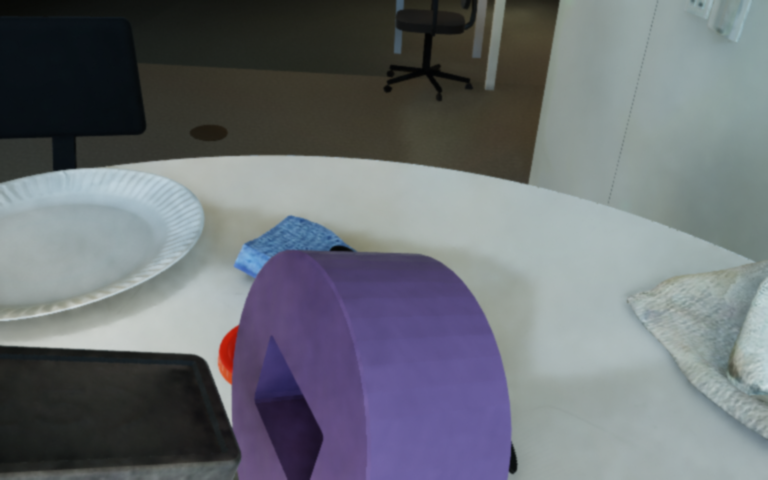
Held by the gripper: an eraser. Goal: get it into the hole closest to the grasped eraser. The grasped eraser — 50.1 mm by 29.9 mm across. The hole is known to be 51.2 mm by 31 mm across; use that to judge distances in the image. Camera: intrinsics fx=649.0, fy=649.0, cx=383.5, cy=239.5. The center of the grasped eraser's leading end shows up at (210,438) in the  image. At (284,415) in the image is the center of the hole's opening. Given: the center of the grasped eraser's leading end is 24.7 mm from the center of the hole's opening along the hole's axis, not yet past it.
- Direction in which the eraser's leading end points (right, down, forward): [0.81, 0.14, 0.58]
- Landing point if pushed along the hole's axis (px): (282,429)
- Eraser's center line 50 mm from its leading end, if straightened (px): (33,460)
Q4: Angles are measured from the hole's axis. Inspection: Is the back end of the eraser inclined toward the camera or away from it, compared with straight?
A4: The back end is inclined 5° toward the camera.
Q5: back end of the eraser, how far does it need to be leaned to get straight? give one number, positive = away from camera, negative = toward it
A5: +5°
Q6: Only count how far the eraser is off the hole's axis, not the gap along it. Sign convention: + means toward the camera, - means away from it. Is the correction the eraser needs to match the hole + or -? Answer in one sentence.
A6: The correction is +.
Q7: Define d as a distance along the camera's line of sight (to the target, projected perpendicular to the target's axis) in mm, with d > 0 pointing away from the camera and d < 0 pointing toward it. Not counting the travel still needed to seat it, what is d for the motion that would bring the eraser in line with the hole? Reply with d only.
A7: -2.7
